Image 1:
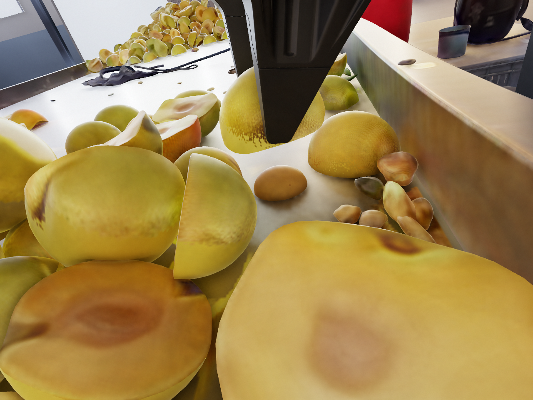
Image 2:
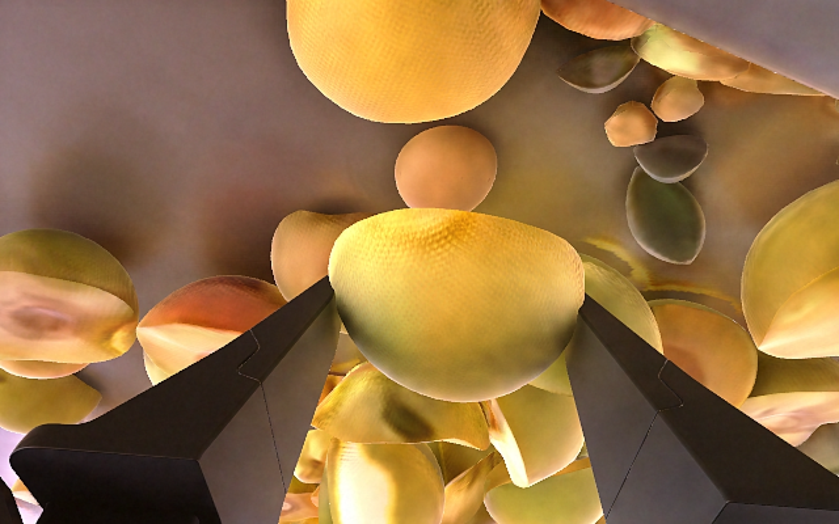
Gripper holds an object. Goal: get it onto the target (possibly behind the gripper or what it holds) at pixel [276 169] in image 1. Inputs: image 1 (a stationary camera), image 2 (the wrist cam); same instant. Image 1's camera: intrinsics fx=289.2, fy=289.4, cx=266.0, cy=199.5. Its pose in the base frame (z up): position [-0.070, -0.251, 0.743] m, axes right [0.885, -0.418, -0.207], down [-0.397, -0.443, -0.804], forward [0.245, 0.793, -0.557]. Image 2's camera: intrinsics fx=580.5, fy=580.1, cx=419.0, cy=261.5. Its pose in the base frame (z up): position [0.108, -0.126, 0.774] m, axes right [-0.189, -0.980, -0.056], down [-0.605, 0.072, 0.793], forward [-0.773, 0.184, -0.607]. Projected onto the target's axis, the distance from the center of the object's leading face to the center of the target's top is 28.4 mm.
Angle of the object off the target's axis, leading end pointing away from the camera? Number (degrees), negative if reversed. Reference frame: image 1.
0
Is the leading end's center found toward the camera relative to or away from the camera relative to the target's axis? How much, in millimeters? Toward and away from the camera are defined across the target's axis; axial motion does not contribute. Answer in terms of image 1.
Toward, 3 mm
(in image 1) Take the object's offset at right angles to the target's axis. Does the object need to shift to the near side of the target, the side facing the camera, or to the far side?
far
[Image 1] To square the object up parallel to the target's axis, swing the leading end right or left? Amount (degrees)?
Left, 4°
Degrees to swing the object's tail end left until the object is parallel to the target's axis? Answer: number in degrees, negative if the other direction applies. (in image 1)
-4
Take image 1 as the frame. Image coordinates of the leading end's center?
[272, 125]
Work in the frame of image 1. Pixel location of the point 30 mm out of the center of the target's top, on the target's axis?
[266, 122]
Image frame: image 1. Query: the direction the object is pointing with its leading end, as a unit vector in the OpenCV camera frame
[0.27, 0.79, 0.55]
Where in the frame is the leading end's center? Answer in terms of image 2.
[453, 276]
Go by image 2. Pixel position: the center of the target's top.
[444, 202]
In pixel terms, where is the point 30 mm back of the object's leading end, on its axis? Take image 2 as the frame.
[449, 386]
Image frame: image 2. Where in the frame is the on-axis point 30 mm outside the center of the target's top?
[440, 286]
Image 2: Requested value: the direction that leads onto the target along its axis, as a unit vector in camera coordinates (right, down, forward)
[0.06, -0.79, 0.61]
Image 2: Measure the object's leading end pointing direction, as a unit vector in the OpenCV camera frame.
[0.07, -0.83, 0.55]
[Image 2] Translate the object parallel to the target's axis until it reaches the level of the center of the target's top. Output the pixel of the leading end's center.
[455, 196]
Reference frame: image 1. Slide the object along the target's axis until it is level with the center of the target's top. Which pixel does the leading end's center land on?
[281, 170]
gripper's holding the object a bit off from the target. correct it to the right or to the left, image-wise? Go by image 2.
to the left
